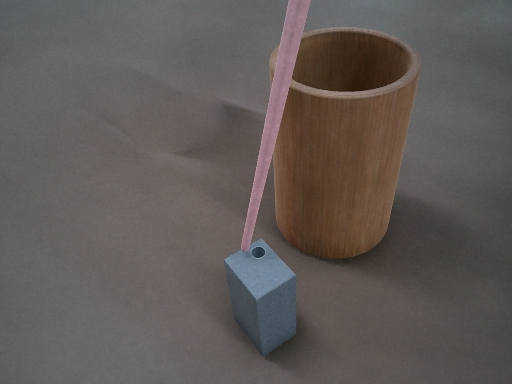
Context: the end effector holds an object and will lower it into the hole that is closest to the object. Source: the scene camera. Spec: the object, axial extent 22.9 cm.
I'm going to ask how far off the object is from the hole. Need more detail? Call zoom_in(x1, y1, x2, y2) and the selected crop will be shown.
zoom_in(200, 180, 300, 280)
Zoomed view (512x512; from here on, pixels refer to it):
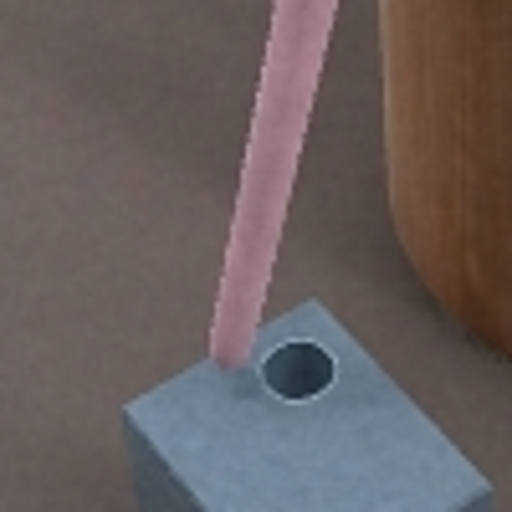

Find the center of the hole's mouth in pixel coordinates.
(298, 370)

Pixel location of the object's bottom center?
(226, 365)

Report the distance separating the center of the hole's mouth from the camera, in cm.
23.2 cm

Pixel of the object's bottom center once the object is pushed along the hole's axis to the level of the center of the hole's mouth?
(228, 384)

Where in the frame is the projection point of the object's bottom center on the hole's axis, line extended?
(296, 351)

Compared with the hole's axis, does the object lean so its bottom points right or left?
Left

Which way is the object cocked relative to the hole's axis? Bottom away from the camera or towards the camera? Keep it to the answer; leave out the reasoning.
Towards

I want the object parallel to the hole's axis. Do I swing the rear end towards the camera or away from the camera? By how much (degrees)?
8 degrees towards

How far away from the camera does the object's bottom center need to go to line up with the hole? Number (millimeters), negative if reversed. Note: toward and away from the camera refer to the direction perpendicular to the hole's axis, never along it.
1

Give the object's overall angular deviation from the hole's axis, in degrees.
17
